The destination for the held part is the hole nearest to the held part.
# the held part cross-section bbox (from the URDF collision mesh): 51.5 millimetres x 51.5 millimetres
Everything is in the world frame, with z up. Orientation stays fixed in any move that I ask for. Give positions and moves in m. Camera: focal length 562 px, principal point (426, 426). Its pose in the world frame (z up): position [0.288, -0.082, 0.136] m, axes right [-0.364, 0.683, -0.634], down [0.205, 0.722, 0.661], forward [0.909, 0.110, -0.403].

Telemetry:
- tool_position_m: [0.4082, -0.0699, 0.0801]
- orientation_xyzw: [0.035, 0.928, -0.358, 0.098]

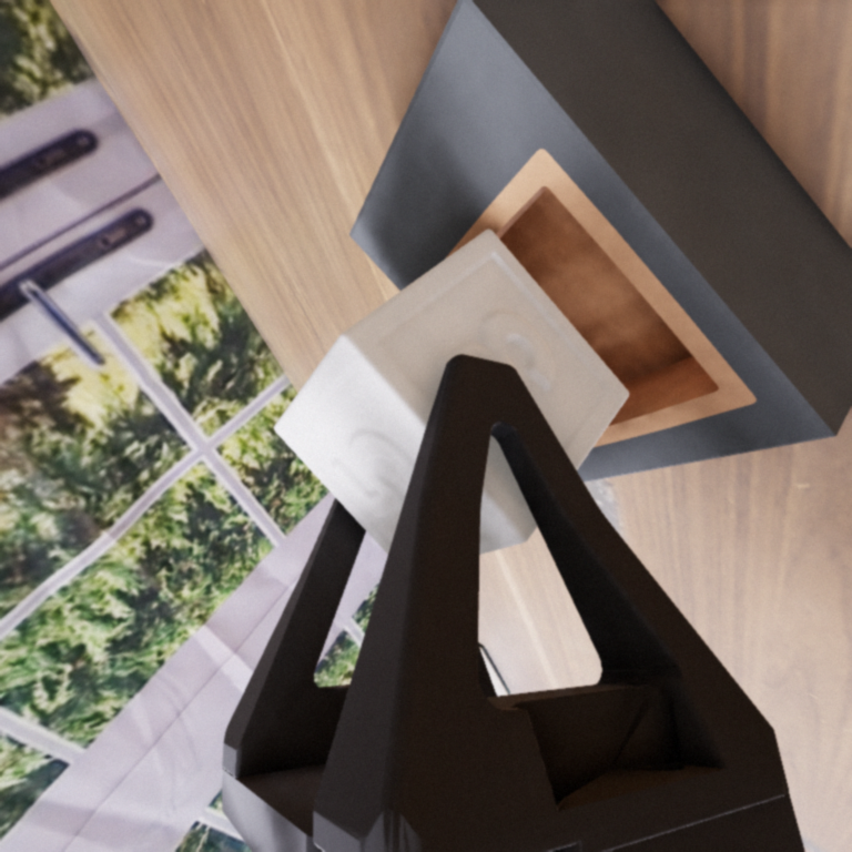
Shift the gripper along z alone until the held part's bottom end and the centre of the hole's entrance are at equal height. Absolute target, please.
[0.4082, -0.0699, 0.0728]
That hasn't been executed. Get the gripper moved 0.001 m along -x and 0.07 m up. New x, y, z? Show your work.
Now at [0.4082, -0.0699, 0.0801]
Move by [-0.0010, 0.0000, 0.0700]
x: 0.4082 - 0.0010 = 0.4072
y: -0.0699 + 0.0000 = -0.0699
z: 0.0801 + 0.0700 = 0.1501
Final answer: [0.4072, -0.0699, 0.1501]
